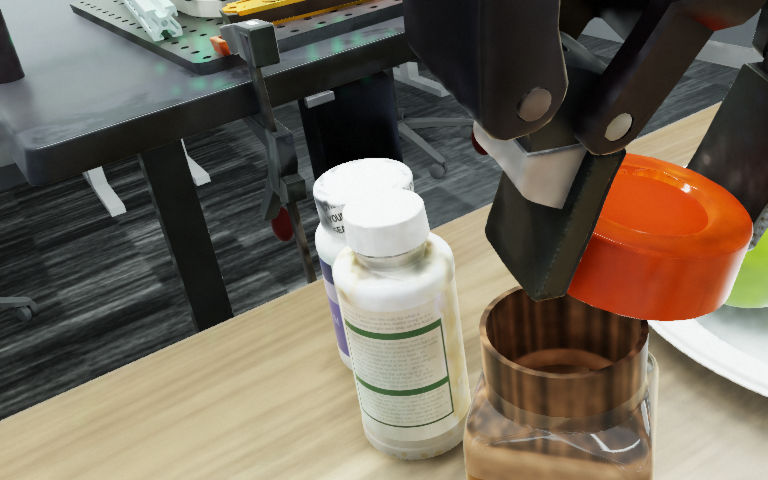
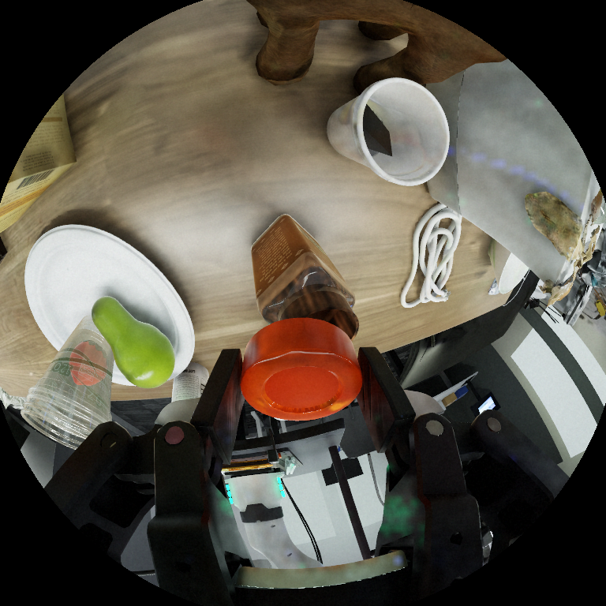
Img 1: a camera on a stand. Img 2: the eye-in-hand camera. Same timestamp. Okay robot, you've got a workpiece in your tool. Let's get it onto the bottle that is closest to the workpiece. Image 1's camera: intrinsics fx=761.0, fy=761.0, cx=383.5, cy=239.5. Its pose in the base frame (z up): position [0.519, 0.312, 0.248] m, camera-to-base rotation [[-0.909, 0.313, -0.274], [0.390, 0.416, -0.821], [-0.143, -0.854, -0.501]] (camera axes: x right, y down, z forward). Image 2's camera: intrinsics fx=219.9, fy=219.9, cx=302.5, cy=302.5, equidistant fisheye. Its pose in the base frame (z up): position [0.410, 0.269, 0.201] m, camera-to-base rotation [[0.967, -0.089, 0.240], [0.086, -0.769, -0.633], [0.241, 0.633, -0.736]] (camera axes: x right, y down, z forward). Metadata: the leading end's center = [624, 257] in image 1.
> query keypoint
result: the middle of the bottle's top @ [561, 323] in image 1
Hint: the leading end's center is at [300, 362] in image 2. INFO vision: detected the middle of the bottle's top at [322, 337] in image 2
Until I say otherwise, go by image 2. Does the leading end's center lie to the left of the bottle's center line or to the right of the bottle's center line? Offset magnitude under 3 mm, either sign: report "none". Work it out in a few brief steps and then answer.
Leading end at [300, 362], bottle at [322, 337]
Gap along the axis ≈ 14.3 mm
Pushed straight on, it lands at [292, 336]
Its miss has a component of 28.2 px left
Scale that way ≈ 2.21 px/mm
Offset = 28.2 / 2.21 = 12.8 mm
Final answer: Left
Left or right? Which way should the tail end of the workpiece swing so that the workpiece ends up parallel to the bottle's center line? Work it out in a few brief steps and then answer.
Leading end at [300, 362]
10 mm back along its center line: [301, 381]
If it were straight, that would be at [306, 383]
The difference has a component of 3.6 px left
At about 2.7 px/mm, that's 3.6 / 2.7 = 1.3 mm
Its tail end leans asin(1.3 / 10) = 7° that way, so its leading end points right
Final answer: Right
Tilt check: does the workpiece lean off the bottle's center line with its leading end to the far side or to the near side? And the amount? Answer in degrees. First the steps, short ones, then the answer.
Leading end at [300, 362]
10 mm back along its center line: [301, 381]
If it were straight, that would be at [306, 383]
The difference has a component of 2.4 px to the near side
At about 1.25 px/mm, that's 2.4 / 1.25 = 1.9 mm
Its tail end leans asin(1.9 / 10) = 11° that way, so its leading end points to the far side
Final answer: 11° to the far side
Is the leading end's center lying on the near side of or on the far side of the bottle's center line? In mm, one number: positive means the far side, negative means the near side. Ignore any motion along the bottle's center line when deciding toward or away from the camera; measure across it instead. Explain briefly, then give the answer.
Image 2: leading end at [300, 362], bottle at [322, 337]
Image 1: leading end at [624, 257], bottle at [561, 323]
Let g be the gap along the axis, d the offset away from image 2's camera, and s the offset to the right in image 2
s ≈ -12.7 mm
In image 2 it looks 6.0 mm out along the axis: 0.8 g + 0.6 d + 0.05 s = 6.0
In image 1 it looks 14.0 mm across the axis (right is positive): -0.79 d - 0.62 s = 14.0
Solving: g = 14.1 mm, d = -7.8 mm
Final answer: -7.8
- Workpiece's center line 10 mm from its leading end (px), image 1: [637, 218]
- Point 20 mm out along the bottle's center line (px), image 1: [558, 249]
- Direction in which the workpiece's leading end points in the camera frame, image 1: [-0.09, 0.83, 0.55]
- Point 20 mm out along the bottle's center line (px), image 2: [337, 372]
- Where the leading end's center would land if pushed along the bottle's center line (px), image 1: [623, 309]
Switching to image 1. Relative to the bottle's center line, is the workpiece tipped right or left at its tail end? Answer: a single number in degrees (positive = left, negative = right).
-14
